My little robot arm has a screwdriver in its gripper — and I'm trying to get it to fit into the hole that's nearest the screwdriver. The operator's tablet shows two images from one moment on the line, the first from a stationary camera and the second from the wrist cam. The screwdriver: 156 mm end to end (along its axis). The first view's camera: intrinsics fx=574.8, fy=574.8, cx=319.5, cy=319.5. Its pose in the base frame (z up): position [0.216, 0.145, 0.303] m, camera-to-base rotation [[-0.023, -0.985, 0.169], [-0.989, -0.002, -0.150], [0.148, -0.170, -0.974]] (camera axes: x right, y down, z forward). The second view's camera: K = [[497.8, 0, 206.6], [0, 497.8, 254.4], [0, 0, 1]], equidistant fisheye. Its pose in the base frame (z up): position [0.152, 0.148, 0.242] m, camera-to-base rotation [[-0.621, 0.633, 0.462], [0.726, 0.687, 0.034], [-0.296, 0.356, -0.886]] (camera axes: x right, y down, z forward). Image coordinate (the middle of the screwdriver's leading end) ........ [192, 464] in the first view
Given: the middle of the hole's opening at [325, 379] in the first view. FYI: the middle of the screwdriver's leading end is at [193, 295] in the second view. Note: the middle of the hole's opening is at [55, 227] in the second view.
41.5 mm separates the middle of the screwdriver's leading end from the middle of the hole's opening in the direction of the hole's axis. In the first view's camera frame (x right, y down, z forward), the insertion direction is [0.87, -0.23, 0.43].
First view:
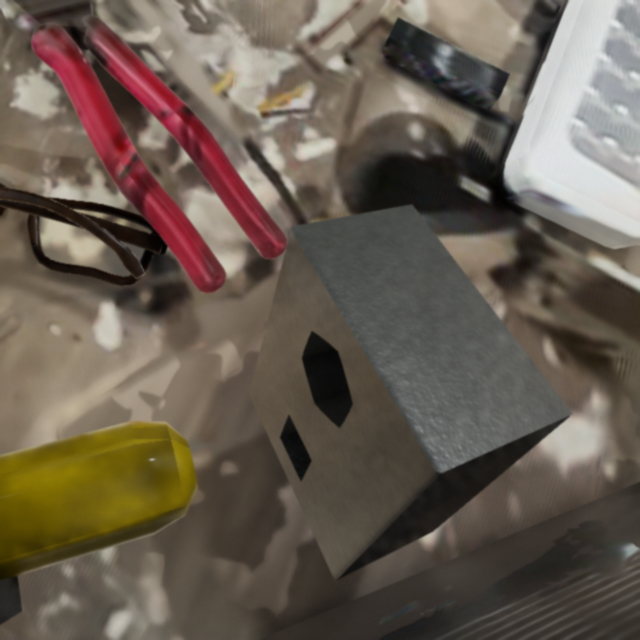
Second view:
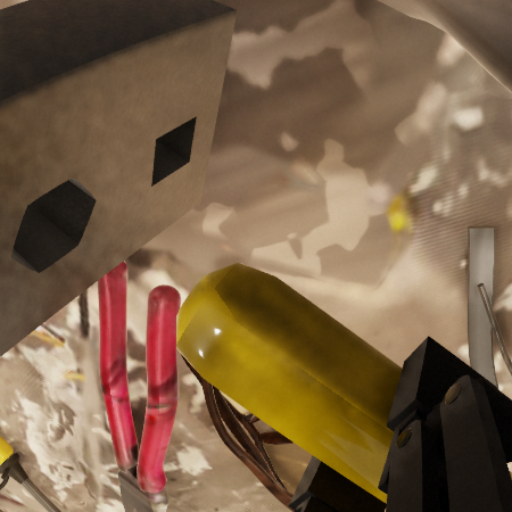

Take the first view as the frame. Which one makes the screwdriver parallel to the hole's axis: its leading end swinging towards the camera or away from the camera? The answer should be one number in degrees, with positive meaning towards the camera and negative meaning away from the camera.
-7
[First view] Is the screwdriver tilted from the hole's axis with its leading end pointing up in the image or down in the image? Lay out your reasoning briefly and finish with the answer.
Leading end at [192, 464]
30 mm back along its center line: [60, 499]
If it were straight, that would be at [61, 510]
The difference has a component of 10.8 px up in the image
At about 4.52 px/mm, that's 10.8 / 4.52 = 2.4 mm
Its rear end leans asin(2.4 / 30) = 5° that way, so its leading end points down in the image
Answer: down
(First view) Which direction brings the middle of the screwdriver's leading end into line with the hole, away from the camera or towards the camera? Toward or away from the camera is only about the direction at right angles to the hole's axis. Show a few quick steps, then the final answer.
The first view: leading end at [192, 464], hole at [325, 379]
The second view: leading end at [193, 295], hole at [55, 227]
Let g be the gap along the axis, d the offset away from the first view's camera, and s the offset downward in the first view
s ≈ 9.7 mm
In the first view it looks 37.2 mm out along the axis: 0.91 g + 0.42 d - 0.01 s = 37.2
In the second view it looks -6.9 mm across the axis (down is positive): -0.62 d - 0.78 s = -6.9
Solving: g = 41.5 mm, d = -1.1 mm
Answer: away
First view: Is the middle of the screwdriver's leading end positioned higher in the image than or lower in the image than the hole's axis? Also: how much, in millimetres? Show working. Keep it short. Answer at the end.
Leading end at [192, 464], hole at [325, 379]
Gap along the axis ≈ 41.5 mm
Pushed straight in, it lands at [338, 412]
Its miss has a component of 35.4 px down in the image
Scale that way ≈ 3.64 px/mm
Offset = 35.4 / 3.64 = 9.7 mm
Answer: 9.7 mm lower
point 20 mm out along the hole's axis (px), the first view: [260, 400]
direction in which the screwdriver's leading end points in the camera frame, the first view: [0.93, -0.19, 0.31]
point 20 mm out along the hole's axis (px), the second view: [110, 272]
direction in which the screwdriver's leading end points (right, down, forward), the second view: [-0.80, -0.57, 0.18]
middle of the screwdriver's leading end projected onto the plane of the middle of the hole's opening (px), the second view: [61, 194]
